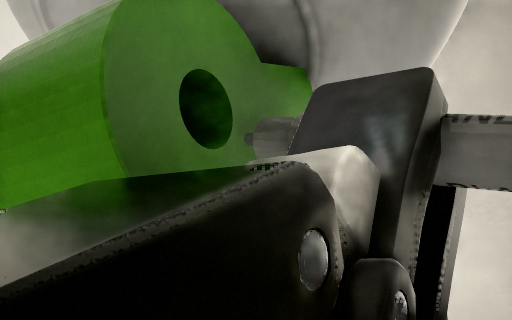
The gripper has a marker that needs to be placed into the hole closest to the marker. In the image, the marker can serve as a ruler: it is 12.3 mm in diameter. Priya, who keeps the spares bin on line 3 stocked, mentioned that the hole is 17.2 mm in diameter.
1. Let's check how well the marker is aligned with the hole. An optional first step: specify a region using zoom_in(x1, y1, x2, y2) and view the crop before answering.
zoom_in(130, 40, 350, 260)
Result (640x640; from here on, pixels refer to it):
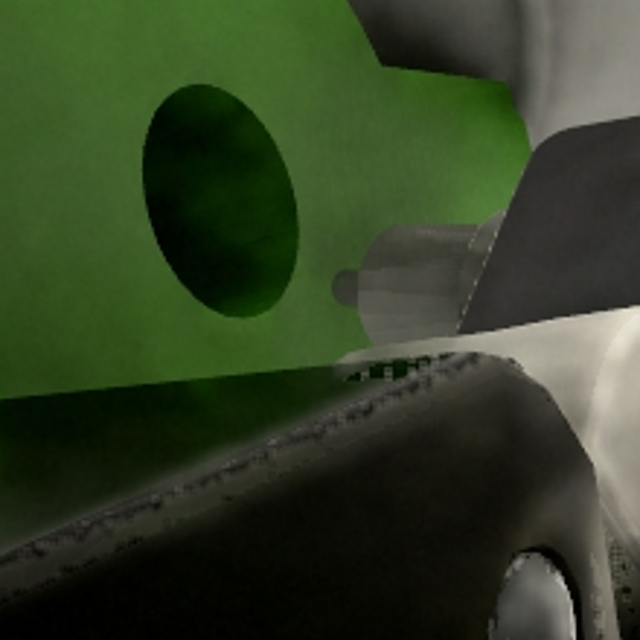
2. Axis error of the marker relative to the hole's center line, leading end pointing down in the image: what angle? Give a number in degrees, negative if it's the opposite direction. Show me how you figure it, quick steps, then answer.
Leading end at (336, 287)
10 mm back along its center line: (439, 292)
If it were straight, that would be at (449, 260)
The difference has a component of 28.1 px down in the image
At about 14.21 px/mm, that's 28.1 / 14.21 = 2.0 mm
Its back end leans asin(2.0 / 10) = 12° that way, so its leading end points up in the image
So: -12
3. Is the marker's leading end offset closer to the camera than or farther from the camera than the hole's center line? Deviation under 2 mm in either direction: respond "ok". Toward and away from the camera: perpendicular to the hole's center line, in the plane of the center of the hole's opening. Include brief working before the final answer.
Leading end at (336, 287), hole at (225, 201)
Gap along the axis ≈ 3.3 mm
Pushed straight in, it lands at (301, 295)
Its miss has a component of 49.3 px farther from the camera
Scale that way ≈ 8.15 px/mm
Offset = 49.3 / 8.15 = 6.0 mm
So: farther
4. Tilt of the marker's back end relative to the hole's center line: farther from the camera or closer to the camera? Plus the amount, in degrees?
11° closer
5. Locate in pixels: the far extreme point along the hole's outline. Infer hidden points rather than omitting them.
(292, 186)
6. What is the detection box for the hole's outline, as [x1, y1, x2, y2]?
[143, 84, 298, 318]
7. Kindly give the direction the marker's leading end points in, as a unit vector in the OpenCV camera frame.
[-0.73, -0.07, 0.68]
